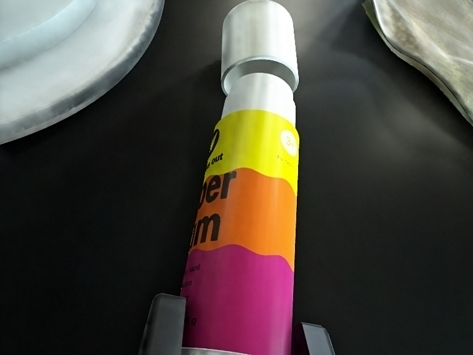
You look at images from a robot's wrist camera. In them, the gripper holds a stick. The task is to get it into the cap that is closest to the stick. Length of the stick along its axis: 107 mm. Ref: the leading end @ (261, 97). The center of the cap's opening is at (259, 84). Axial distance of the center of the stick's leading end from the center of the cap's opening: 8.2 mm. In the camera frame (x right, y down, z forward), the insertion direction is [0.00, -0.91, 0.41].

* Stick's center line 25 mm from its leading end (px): (254, 149)
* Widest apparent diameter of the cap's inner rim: 72 px
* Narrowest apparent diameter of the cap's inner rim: 46 px
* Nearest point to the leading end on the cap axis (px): (260, 101)
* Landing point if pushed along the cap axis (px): (260, 79)

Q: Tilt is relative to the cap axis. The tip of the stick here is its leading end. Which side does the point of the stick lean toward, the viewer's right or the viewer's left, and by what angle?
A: The viewer's right, 6.5°

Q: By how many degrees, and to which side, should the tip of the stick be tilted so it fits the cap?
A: 6.5° to the left

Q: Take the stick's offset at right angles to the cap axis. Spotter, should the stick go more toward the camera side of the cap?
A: No

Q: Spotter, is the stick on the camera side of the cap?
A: Yes

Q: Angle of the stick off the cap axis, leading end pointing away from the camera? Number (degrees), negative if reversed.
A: 9.2
